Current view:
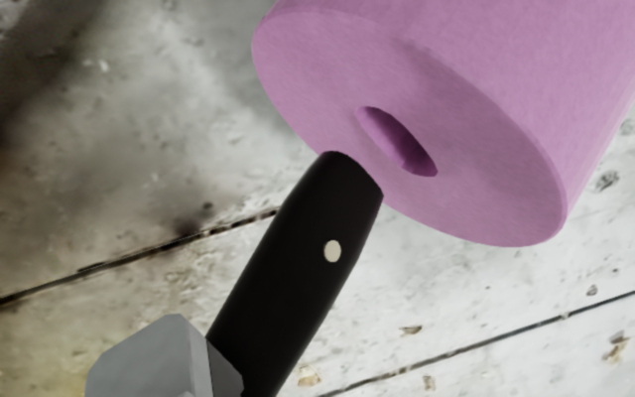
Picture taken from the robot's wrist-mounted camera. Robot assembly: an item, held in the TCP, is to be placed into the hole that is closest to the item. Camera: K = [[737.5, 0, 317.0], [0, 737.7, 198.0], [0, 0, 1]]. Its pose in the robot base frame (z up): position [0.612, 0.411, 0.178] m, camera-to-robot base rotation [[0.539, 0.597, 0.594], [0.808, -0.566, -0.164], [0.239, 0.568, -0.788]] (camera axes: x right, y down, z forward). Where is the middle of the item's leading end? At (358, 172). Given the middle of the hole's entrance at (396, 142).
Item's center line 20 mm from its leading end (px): (308, 251)
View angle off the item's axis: 59°
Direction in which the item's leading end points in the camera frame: [0.48, -0.75, 0.46]
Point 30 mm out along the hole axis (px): (312, 265)
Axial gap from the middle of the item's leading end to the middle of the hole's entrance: 9 mm
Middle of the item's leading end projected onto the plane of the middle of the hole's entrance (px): (382, 137)
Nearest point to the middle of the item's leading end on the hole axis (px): (372, 178)
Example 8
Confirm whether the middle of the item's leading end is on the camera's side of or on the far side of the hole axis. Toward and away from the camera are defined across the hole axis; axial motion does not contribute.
Far side
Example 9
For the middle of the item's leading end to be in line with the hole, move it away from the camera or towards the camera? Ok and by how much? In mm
2 mm towards
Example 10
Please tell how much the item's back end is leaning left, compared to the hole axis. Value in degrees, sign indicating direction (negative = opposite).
-2
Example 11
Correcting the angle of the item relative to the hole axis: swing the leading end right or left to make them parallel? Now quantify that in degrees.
2° right
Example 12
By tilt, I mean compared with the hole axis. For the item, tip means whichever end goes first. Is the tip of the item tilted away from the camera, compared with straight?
Yes
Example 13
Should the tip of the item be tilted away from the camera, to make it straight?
No
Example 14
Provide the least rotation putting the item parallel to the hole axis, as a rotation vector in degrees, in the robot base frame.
[9, 3, 4]
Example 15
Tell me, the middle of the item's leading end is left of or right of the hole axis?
Left
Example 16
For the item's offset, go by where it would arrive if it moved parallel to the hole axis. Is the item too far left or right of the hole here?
left
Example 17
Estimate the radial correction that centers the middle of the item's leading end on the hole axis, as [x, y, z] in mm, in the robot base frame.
[1.0, 1.8, 2.7]
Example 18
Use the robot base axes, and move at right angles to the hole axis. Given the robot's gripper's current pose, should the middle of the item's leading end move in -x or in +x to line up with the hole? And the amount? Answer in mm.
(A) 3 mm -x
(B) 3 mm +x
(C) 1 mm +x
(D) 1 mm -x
C
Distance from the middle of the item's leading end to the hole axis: 3 mm
